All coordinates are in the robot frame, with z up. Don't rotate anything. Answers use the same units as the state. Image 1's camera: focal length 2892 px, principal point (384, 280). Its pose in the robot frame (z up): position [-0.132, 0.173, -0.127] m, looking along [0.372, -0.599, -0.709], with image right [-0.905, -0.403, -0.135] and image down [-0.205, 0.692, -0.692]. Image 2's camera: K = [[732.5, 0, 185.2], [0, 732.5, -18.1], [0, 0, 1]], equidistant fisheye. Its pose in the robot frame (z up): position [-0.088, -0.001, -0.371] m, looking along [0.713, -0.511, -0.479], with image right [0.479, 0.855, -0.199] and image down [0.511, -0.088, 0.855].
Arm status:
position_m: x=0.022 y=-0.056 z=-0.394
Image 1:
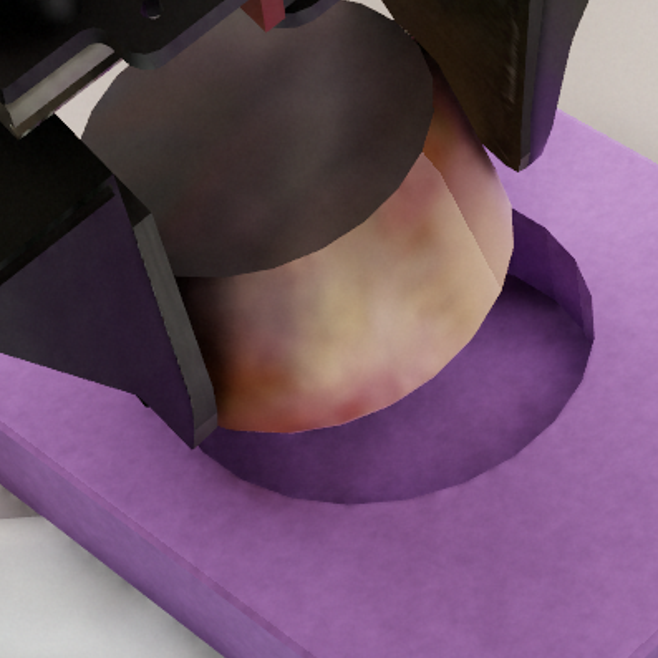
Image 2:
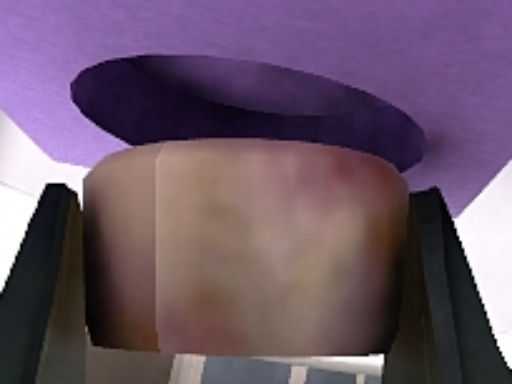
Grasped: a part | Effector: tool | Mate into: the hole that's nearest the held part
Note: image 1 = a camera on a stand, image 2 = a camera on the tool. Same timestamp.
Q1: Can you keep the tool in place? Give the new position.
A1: x=0.022 y=-0.056 z=-0.394
